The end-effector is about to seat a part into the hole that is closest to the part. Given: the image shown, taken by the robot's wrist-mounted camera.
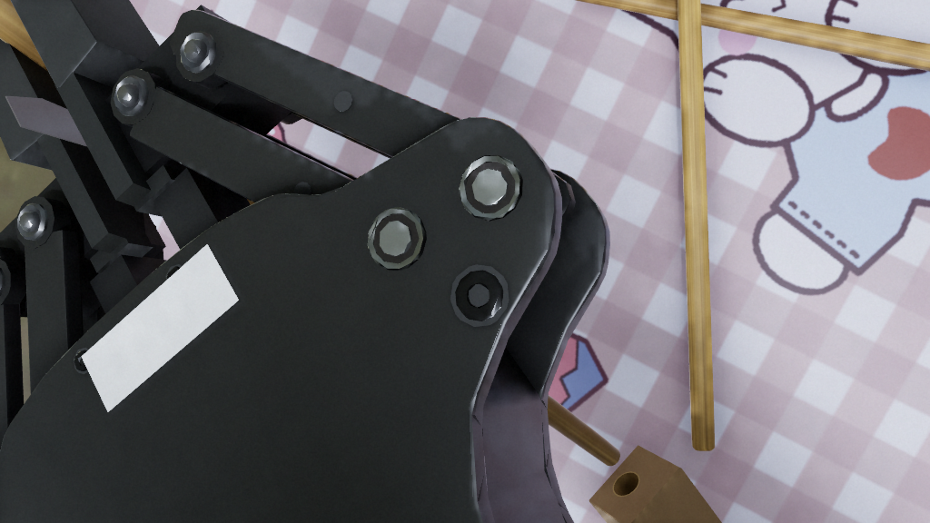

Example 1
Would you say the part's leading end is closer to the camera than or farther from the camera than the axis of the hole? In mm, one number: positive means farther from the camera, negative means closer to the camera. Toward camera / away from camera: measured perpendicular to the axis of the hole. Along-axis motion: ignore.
-7

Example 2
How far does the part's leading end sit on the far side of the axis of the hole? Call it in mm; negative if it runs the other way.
-7

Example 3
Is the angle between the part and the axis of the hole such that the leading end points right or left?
Right

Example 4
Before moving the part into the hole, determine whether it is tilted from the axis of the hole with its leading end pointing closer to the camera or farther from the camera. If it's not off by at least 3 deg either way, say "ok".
Farther

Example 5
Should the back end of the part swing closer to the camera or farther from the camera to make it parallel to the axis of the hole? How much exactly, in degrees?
Farther, 15.5 deg

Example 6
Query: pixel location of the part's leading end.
(613, 458)

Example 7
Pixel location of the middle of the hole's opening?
(626, 484)

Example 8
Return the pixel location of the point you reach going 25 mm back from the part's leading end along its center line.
(561, 419)

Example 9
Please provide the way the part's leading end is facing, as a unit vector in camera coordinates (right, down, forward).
[0.61, 0.52, 0.60]

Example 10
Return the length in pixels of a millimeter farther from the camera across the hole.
2.5

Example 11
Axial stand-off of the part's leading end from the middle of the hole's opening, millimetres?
15 mm

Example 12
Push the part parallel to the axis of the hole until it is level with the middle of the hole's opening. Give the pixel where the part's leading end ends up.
(642, 494)

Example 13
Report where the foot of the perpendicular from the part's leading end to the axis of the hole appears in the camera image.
(597, 448)

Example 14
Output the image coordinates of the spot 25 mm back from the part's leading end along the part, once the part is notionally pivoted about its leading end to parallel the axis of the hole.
(562, 393)
